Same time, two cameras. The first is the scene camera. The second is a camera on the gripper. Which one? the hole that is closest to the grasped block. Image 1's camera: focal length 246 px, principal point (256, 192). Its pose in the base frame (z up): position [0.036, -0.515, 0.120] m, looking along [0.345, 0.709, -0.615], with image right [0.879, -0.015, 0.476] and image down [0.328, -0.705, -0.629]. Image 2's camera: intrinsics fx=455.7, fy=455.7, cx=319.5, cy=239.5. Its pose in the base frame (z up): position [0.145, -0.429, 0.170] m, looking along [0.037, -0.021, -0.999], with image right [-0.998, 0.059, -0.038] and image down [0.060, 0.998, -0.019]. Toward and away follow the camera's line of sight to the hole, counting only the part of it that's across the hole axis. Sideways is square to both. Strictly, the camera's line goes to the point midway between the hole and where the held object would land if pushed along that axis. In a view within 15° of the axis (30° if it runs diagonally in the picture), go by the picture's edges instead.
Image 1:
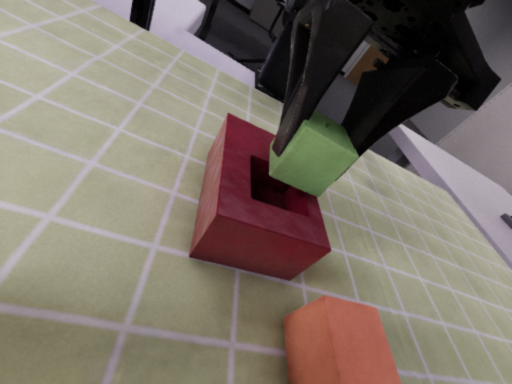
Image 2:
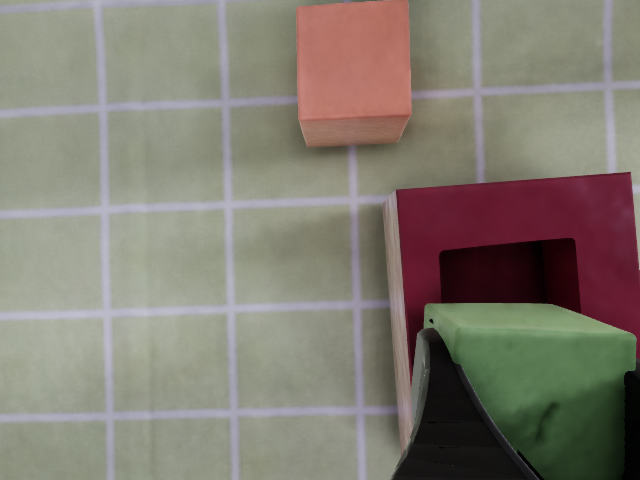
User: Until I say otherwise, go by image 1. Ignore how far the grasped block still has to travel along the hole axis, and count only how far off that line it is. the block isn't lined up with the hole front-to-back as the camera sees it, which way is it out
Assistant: back, away from the camera
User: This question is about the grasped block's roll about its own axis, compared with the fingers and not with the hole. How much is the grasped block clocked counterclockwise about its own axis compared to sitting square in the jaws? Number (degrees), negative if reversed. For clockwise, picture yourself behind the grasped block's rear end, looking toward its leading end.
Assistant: -1.0
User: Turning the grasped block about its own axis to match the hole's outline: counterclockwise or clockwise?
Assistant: counterclockwise
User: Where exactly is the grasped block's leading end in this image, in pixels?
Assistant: (293, 169)
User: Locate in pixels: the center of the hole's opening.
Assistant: (279, 185)
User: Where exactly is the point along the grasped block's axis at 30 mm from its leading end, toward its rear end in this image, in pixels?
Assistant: (323, 133)
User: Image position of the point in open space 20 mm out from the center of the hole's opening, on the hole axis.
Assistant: (298, 161)
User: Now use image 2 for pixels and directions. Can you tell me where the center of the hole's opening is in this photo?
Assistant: (510, 309)
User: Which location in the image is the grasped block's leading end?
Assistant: (487, 366)
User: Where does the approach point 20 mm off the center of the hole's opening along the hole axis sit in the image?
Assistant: (542, 321)
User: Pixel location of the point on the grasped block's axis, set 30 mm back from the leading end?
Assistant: (535, 404)
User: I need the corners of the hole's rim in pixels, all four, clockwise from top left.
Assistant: (436, 247), (575, 237), (586, 373), (446, 382)
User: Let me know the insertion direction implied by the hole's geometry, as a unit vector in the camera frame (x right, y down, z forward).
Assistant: [0.04, 0.02, 1.00]
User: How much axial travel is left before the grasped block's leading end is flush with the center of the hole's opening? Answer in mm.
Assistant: 5 mm
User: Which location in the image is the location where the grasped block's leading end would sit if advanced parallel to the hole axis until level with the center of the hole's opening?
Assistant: (481, 361)
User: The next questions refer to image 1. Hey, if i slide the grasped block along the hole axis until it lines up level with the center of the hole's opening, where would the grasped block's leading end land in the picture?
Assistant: (289, 174)
